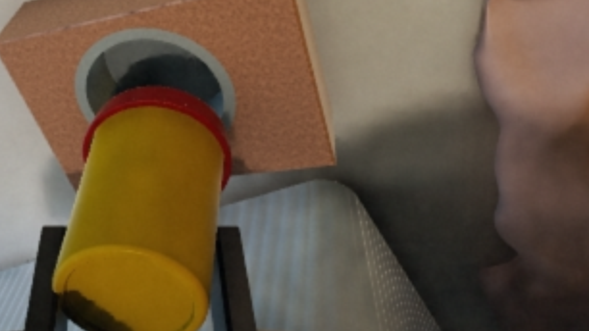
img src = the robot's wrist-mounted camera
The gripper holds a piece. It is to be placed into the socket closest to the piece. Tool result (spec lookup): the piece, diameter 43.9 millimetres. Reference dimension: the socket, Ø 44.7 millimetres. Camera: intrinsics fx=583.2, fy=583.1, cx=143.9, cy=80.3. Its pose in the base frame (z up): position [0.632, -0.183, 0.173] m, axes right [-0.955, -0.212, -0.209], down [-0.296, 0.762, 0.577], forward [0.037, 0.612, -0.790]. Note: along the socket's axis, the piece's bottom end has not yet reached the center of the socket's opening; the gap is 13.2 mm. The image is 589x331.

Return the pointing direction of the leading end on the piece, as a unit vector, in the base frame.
[0.06, 0.05, -1.00]

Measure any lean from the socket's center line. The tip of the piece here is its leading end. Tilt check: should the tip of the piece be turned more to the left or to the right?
right

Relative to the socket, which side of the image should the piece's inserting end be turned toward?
Right

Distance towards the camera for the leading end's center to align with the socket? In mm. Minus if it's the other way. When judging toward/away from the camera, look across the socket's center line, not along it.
4.4

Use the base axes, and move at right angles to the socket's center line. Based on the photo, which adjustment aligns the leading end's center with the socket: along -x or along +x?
+x

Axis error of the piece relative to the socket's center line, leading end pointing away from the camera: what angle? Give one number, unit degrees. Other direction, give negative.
3

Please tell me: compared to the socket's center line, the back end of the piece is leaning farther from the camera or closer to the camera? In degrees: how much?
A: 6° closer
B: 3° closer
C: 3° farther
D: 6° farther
B

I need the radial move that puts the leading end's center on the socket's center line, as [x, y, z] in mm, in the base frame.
[5.8, -4.4, 0.0]

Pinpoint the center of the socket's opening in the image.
x=153, y=99

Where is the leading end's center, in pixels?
x=159, y=141

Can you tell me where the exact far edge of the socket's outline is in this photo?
x=138, y=147

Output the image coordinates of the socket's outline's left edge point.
x=86, y=78

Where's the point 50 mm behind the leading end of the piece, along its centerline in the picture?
x=133, y=277

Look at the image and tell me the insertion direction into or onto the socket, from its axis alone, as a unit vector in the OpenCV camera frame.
[0.21, -0.58, 0.79]

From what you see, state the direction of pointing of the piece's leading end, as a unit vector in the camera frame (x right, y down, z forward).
[0.15, -0.55, 0.82]

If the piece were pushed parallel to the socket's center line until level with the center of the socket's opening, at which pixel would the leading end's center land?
x=167, y=114

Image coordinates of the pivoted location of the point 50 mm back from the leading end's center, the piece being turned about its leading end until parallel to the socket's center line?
x=120, y=279
